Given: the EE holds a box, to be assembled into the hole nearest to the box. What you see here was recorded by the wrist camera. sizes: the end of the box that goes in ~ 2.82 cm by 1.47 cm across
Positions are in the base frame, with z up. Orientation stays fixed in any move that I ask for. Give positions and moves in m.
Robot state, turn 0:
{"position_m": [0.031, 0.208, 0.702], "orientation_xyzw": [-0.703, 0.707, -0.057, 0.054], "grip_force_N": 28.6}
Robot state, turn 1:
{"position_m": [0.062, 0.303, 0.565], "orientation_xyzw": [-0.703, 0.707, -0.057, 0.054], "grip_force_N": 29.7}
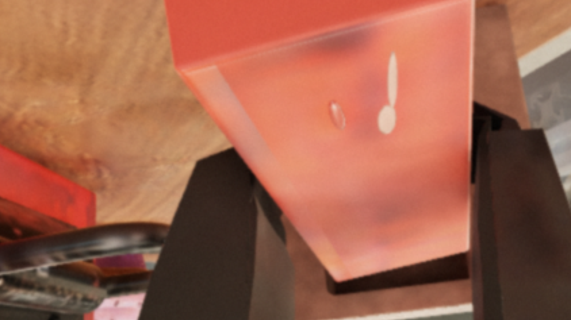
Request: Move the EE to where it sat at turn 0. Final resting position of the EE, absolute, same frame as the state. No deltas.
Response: [0.031, 0.208, 0.702]
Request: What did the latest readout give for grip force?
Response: 29.7 N
